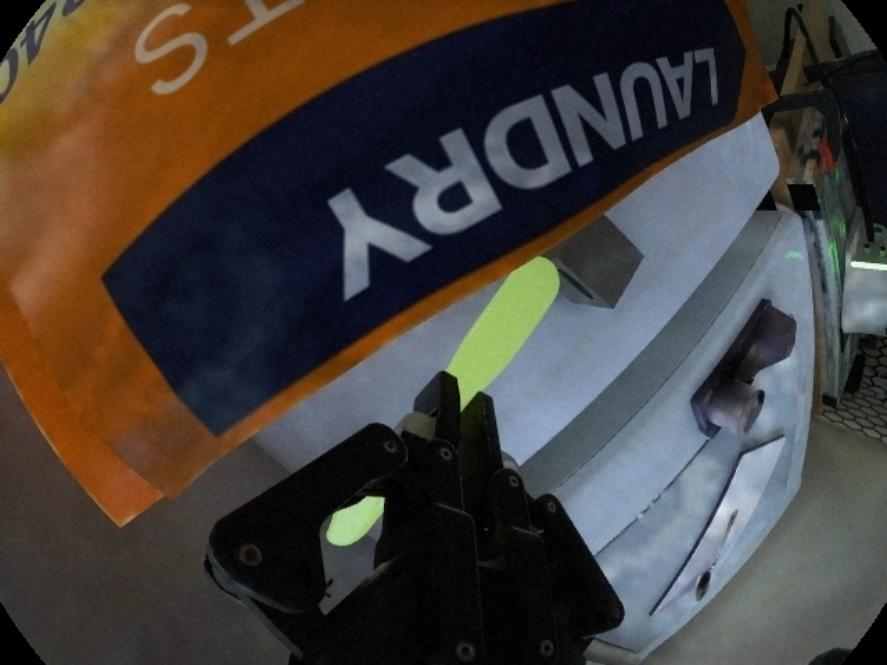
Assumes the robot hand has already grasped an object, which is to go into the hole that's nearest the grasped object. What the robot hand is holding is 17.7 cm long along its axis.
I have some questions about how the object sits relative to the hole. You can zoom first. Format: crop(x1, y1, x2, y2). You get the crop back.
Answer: crop(420, 190, 670, 440)
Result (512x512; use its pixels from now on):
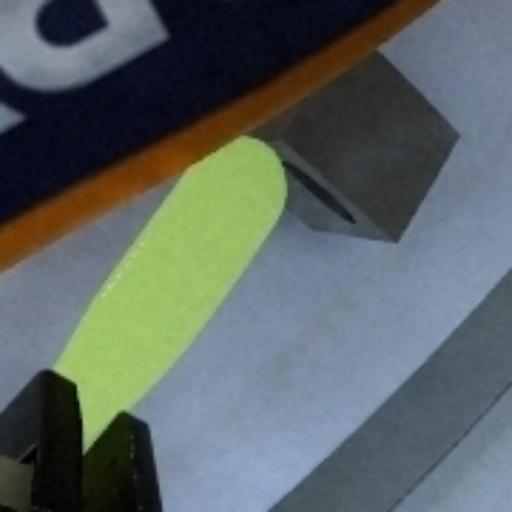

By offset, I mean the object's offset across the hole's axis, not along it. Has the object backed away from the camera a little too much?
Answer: No

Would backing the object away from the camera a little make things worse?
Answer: No

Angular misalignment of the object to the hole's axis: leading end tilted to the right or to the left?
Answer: right

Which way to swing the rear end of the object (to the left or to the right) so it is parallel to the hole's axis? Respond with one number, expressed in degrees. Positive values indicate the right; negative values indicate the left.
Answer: 2

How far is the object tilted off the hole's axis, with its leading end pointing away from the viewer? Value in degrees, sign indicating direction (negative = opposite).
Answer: -4

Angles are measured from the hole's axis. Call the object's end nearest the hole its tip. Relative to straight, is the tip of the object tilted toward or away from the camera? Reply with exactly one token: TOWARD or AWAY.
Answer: TOWARD

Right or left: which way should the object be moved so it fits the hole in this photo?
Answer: right

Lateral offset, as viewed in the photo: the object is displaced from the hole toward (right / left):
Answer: Left

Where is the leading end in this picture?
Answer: [268, 146]

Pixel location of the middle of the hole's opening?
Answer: [319, 192]

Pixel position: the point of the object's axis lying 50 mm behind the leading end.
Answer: [120, 343]

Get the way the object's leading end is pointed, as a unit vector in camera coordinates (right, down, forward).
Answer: [0.59, -0.80, -0.11]

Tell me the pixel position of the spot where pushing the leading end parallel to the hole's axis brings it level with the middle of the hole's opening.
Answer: [274, 137]

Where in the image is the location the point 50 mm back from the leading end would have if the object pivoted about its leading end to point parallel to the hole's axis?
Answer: [127, 350]
